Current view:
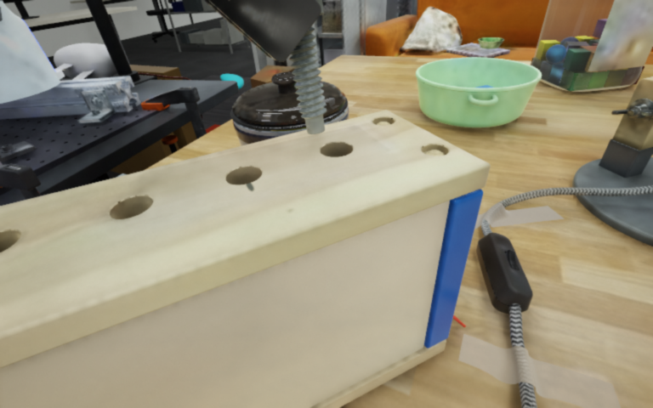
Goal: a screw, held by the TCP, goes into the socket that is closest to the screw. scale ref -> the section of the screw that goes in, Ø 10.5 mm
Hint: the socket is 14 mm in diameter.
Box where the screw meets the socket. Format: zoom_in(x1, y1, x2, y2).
zoom_in(230, 10, 410, 190)
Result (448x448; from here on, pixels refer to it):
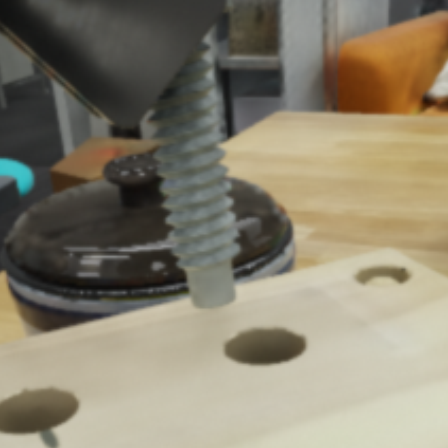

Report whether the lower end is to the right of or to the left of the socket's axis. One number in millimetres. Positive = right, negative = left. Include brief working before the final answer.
Lower end at [214, 302], socket at [264, 345]
Gap along the axis ≈ 8.2 mm
Pushed straight in, it lands at [218, 347]
Its miss has a component of 46.1 px left
Scale that way ≈ 5.86 px/mm
Offset = 46.1 / 5.86 = 7.9 mm
Answer: -7.9

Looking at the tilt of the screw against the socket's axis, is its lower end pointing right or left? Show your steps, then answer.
Lower end at [214, 302]
30 mm back along its center line: [181, 107]
If it were straight, that would be at [196, 108]
The difference has a component of 15.6 px left
At about 6.84 px/mm, that's 15.6 / 6.84 = 2.3 mm
Its back end leans asin(2.3 / 30) = 4° that way, so its lower end points right
Answer: right

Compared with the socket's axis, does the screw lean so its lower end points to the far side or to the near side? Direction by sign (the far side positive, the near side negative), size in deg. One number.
-7
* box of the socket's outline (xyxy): [223, 327, 305, 364]
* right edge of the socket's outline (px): [306, 341]
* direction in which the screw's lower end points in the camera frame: [0.15, 0.87, 0.47]
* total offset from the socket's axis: 7.9 mm
